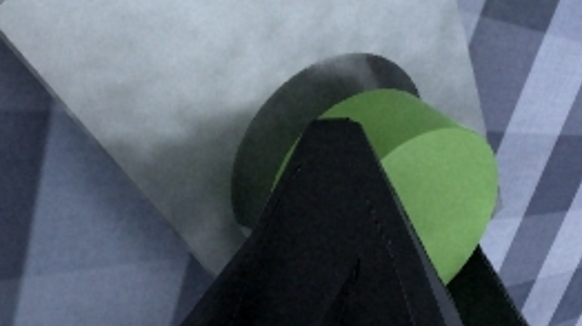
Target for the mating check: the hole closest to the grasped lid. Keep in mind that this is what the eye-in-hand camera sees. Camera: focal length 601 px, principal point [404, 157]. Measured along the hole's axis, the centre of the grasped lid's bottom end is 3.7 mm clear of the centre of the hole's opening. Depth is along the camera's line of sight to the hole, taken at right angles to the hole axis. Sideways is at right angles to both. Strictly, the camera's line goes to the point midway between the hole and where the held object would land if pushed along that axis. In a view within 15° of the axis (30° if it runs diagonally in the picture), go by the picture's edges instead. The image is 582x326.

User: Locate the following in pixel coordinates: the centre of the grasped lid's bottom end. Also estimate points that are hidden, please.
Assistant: [361, 184]

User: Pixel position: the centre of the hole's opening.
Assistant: [337, 162]

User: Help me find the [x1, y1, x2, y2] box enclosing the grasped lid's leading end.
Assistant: [268, 88, 439, 271]

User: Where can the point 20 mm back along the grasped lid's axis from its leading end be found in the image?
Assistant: [413, 227]

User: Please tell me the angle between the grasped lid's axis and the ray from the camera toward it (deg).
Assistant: 48.0 degrees

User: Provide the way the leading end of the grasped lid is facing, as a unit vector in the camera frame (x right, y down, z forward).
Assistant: [-0.62, -0.44, 0.65]

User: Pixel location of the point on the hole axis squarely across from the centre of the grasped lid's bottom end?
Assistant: [346, 169]

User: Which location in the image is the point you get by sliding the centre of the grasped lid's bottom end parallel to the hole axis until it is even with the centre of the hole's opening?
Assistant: [352, 177]

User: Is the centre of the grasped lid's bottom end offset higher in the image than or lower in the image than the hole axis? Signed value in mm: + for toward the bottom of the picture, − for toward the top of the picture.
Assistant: 0.7

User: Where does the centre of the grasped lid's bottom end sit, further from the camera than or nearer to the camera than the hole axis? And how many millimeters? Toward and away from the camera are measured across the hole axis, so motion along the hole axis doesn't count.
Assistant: further, 7.4 mm

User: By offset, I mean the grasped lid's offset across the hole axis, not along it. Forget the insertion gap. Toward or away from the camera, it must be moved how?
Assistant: Toward the camera

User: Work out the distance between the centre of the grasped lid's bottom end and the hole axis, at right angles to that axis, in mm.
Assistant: 7.4 mm
